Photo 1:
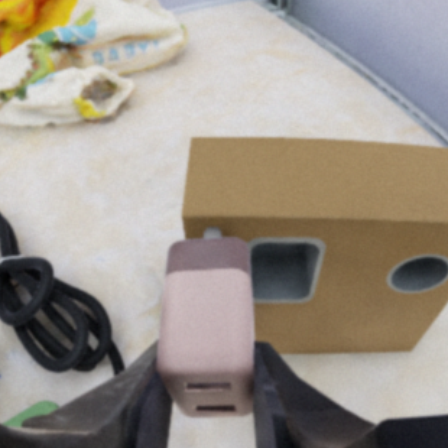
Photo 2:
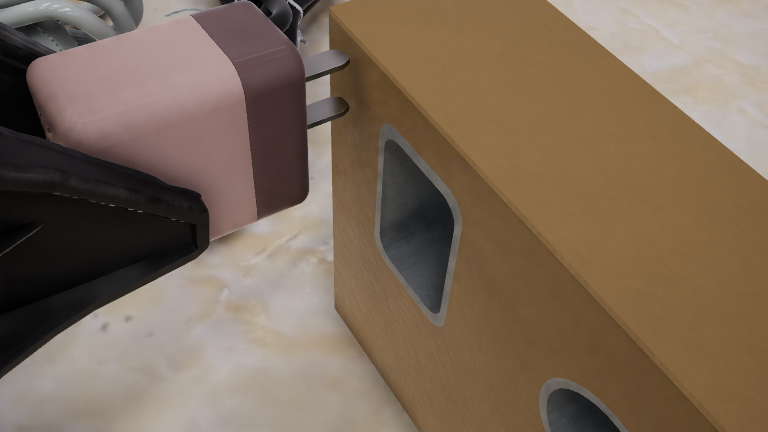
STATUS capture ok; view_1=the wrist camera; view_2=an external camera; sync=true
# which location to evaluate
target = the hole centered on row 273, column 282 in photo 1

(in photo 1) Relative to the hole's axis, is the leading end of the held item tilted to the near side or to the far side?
Far side

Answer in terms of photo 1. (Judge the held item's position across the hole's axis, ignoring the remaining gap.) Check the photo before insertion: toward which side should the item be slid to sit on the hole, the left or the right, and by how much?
The right, 26.6 mm

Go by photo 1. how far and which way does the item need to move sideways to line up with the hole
26.6 mm right

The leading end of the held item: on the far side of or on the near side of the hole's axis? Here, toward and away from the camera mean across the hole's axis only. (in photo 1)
Near side

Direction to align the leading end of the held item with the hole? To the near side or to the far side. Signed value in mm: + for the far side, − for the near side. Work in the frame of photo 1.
+26.0

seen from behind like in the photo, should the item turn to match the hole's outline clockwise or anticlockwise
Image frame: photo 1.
clockwise

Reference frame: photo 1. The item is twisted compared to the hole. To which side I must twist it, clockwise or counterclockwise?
Clockwise

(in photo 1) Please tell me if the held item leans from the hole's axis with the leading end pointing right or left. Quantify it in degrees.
1 degree left

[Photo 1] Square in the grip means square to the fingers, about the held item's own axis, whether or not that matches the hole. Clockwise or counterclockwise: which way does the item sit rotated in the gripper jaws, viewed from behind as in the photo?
Counterclockwise
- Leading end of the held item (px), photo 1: (214,239)
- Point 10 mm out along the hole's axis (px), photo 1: (283,294)
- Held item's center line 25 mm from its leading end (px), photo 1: (213,295)
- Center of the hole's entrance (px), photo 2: (412,230)
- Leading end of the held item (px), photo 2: (345,80)
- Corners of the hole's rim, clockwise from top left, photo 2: (385,128), (457,211), (437,322), (378,245)
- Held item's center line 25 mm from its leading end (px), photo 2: (243,116)
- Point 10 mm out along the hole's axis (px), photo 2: (376,248)
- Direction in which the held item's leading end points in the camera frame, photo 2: [0.83, -0.37, 0.41]
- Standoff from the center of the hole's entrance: 1.9 mm
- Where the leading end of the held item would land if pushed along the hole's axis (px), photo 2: (353,77)
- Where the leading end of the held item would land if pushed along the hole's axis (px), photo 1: (215,235)
